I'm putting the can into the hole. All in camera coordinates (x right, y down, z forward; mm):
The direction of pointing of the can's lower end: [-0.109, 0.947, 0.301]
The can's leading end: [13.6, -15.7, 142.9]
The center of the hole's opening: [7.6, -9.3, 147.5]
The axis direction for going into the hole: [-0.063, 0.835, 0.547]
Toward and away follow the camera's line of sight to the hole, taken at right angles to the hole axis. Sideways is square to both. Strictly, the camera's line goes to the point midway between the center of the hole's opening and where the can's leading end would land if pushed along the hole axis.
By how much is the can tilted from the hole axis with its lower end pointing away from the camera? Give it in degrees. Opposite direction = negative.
-16

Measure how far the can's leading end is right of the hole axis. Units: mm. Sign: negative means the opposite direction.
5.5

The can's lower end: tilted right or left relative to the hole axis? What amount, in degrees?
left, 1 degree
